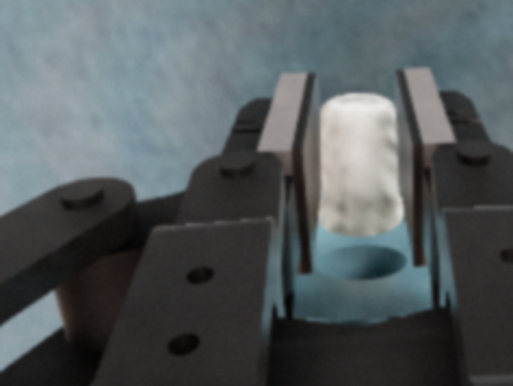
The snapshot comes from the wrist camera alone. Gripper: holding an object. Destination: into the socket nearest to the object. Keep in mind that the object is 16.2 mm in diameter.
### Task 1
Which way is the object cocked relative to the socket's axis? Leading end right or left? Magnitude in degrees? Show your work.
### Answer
Leading end at (361, 216)
20 mm back along its center line: (358, 118)
If it were straight, that would be at (358, 114)
The difference has a component of 0.5 px left
At about 5.41 px/mm, that's 0.5 / 5.41 = 0.1 mm
Its rear end leans asin(0.1 / 20) = 0° that way
Answer: 0°
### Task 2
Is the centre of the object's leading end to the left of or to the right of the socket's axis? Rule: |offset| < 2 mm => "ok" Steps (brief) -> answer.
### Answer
Leading end at (361, 216), socket at (361, 261)
Gap along the axis ≈ 9.0 mm
Pushed straight in, it lands at (362, 261)
Its miss has a component of 0.4 px right
Scale that way ≈ 5.14 px/mm
Offset = 0.4 / 5.14 = 0.1 mm
Answer: ok
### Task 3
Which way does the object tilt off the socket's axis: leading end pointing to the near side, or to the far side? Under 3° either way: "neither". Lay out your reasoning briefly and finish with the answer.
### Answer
If it were straight, the object would be seen about 72° from end-on
It's seen about 63° from end-on
Its rear end leans 72 - 63 = 9° to the near side, so its leading end points to the far side
Answer: Far side
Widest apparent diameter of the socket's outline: 91 px
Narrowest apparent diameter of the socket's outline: 35 px
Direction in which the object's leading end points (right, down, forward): [-0.01, 0.94, 0.33]
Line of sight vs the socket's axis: 68°
